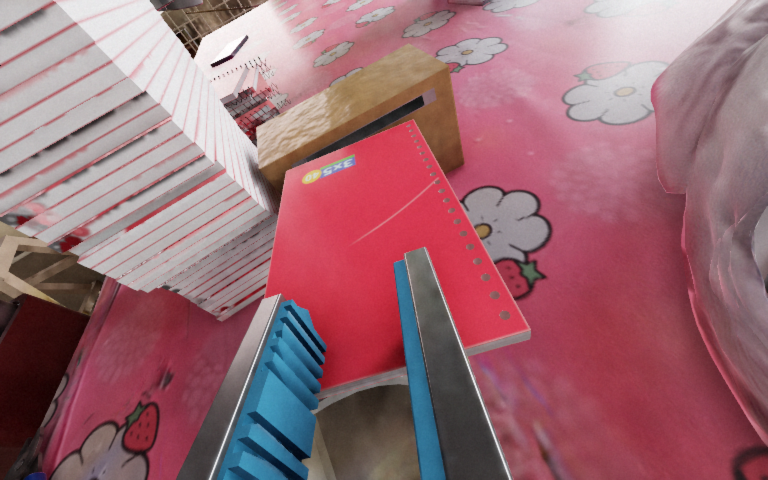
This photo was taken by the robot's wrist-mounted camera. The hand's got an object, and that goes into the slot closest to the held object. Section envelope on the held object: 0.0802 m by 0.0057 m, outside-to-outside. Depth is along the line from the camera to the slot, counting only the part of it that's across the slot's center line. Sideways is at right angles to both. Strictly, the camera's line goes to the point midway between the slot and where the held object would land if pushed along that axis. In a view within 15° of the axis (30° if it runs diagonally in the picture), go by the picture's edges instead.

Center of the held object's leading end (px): (349, 150)
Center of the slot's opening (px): (364, 132)
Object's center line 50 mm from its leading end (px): (356, 201)
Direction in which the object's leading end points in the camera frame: [-0.15, -0.70, 0.70]
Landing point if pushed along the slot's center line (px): (345, 142)
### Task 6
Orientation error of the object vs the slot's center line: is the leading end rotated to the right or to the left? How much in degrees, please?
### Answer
Right, 9 degrees
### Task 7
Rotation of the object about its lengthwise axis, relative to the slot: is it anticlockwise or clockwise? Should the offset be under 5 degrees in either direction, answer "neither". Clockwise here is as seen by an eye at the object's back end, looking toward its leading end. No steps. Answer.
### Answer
neither
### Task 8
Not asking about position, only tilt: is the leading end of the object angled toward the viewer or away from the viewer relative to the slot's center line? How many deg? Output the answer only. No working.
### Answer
Away, 5 degrees
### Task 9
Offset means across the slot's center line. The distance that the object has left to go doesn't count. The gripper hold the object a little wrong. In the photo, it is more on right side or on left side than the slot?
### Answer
Left side
